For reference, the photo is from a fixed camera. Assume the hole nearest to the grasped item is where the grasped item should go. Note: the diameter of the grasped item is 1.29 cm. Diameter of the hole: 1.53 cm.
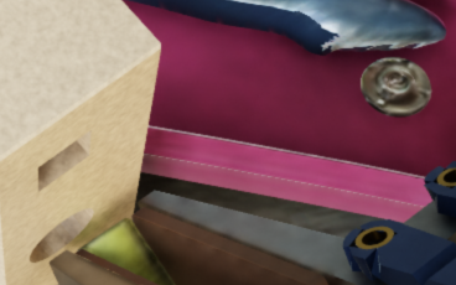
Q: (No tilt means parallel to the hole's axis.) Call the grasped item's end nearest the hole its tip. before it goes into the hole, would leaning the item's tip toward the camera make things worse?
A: yes
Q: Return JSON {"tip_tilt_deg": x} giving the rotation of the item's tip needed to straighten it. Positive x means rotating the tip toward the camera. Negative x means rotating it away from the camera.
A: {"tip_tilt_deg": -15}
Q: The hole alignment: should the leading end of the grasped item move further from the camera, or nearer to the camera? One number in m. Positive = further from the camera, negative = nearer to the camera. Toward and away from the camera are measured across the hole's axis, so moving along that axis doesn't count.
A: -0.009
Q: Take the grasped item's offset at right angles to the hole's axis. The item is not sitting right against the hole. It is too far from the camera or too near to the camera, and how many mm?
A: Too far from the camera, by 9 mm.
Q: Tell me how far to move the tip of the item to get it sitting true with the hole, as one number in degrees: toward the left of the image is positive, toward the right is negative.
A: 5°
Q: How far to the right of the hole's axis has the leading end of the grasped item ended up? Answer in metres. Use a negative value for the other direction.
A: 0.006
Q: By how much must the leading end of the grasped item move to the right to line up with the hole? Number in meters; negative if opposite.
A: -0.006
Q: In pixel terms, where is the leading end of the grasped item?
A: x=101, y=233
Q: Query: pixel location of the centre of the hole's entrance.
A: x=61, y=235
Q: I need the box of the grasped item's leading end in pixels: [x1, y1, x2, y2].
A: [74, 215, 128, 251]
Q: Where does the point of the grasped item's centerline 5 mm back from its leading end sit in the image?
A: x=115, y=255
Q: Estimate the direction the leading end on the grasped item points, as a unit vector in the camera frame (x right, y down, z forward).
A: [-0.55, -0.82, 0.15]
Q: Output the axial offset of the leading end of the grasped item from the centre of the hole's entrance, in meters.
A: 0.002 m
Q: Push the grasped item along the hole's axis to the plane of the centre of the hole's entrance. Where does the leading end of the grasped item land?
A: x=93, y=224
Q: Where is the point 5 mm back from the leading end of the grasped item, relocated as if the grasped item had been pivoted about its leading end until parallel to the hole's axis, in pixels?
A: x=117, y=253
